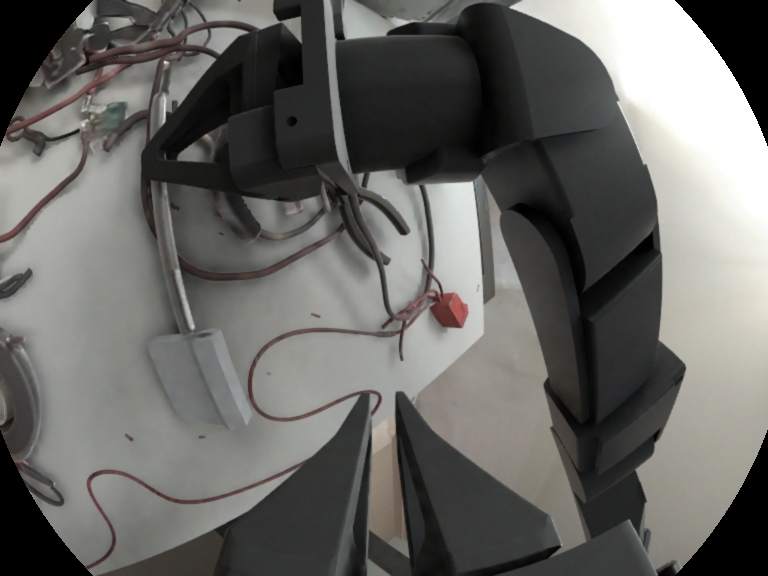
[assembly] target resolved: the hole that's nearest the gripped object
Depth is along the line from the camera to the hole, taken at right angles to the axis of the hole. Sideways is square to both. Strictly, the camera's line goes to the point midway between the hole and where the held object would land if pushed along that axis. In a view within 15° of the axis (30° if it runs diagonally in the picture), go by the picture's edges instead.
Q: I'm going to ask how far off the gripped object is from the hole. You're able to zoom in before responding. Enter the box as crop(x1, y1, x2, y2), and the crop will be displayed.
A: crop(160, 260, 260, 360)
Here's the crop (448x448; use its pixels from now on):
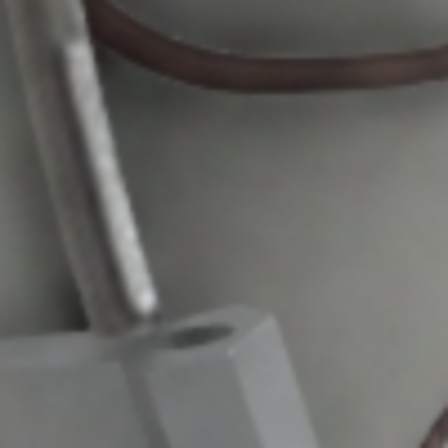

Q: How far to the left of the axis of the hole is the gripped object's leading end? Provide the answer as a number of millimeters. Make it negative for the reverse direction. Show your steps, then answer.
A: Leading end at [131, 342], hole at [192, 336]
Gap along the axis ≈ 0.7 mm
Pushed straight in, it lands at [133, 348]
Its miss has a component of 59.7 px to the left
Scale that way ≈ 8.28 px/mm
Offset = 59.7 / 8.28 = 7.2 mm
=> 7.2

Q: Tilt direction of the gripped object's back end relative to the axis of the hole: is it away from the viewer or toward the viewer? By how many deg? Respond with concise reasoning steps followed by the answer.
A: If it were straight, the gripped object would be seen about 75° from end-on
It's seen about 75° from end-on
Its back end leans 75 - 75 = 0°
=> 0 degrees

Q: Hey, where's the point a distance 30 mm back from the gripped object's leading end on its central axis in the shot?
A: [60, 83]

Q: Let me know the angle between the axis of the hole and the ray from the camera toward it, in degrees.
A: 75 degrees

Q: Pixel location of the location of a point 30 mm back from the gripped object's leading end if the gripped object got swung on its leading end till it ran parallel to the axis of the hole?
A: [57, 84]
